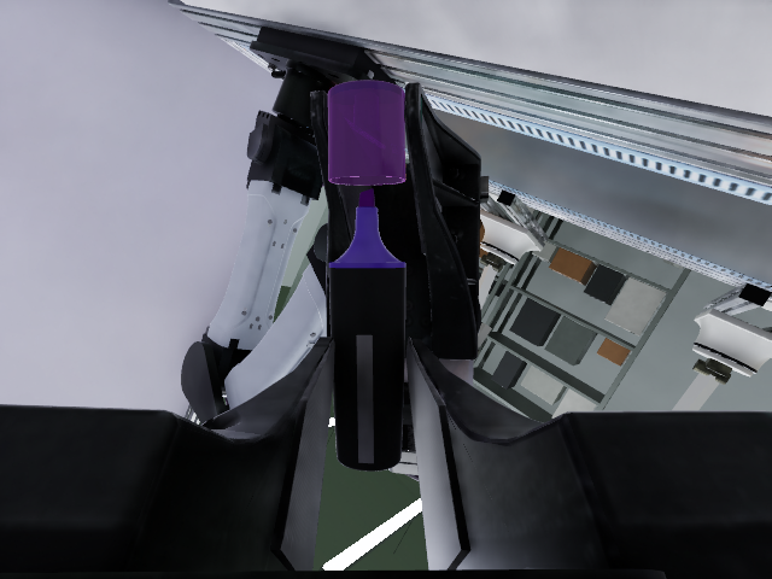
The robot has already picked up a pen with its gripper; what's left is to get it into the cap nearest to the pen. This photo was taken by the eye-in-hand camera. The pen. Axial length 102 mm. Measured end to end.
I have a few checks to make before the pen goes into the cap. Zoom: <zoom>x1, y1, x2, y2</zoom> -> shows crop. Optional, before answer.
<zoom>300, 170, 430, 300</zoom>
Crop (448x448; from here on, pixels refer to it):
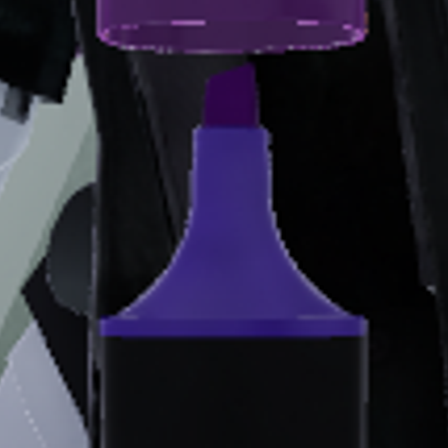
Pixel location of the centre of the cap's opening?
[231, 37]
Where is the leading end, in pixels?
[231, 64]
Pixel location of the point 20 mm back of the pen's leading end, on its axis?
[233, 260]
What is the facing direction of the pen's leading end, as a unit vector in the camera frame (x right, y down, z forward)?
[0.00, -1.00, -0.09]
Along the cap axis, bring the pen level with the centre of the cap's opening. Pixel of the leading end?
[231, 39]
